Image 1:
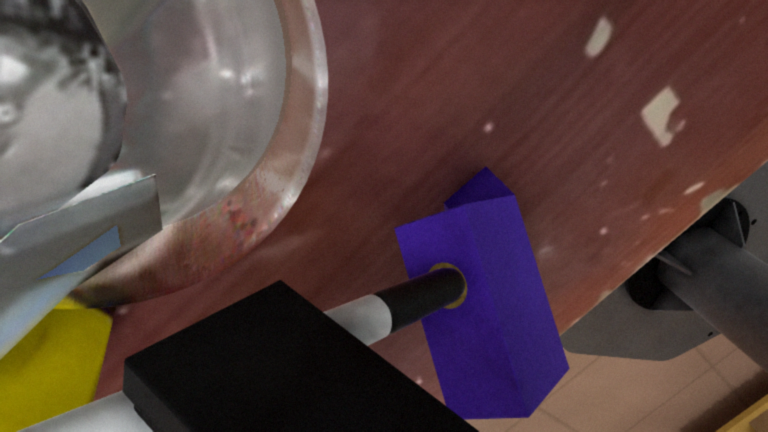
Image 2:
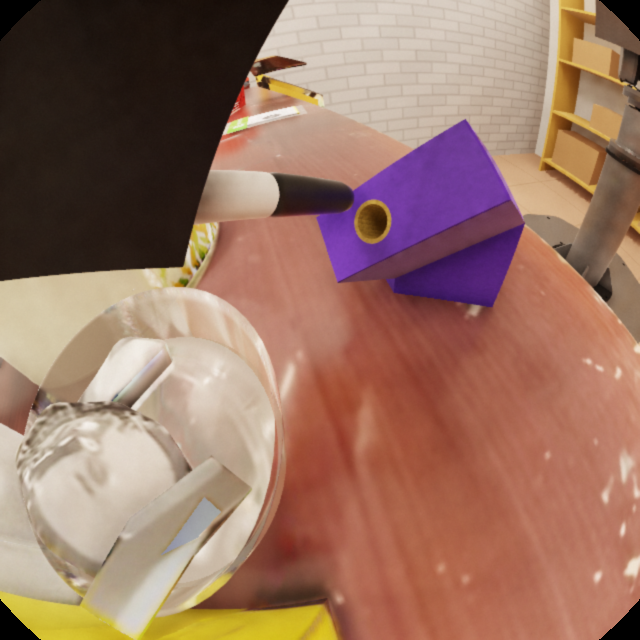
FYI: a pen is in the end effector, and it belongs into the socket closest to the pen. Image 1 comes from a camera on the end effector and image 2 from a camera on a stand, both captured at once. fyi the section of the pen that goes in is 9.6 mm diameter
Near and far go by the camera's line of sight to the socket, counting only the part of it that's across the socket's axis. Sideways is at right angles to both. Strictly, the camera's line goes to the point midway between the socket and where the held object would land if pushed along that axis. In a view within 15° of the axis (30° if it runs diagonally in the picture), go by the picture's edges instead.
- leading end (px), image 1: [454, 281]
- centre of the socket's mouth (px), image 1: [446, 285]
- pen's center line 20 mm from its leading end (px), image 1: [403, 304]
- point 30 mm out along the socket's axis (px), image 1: [382, 313]
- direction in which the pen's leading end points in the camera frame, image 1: [0.69, -0.17, 0.70]
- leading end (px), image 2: [344, 197]
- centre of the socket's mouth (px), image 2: [372, 221]
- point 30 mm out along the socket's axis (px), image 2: [291, 208]
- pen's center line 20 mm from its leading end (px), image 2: [294, 195]
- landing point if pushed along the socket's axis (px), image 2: [360, 201]
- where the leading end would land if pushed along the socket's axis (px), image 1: [467, 275]

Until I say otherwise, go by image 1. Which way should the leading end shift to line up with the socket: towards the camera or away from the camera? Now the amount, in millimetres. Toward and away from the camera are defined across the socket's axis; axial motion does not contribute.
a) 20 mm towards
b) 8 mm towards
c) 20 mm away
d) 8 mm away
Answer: d

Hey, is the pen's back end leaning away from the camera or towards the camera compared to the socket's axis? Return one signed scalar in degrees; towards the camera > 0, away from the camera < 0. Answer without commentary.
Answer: -9

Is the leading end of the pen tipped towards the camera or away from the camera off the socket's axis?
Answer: towards

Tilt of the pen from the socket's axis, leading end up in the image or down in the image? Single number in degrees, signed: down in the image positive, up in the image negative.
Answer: 0
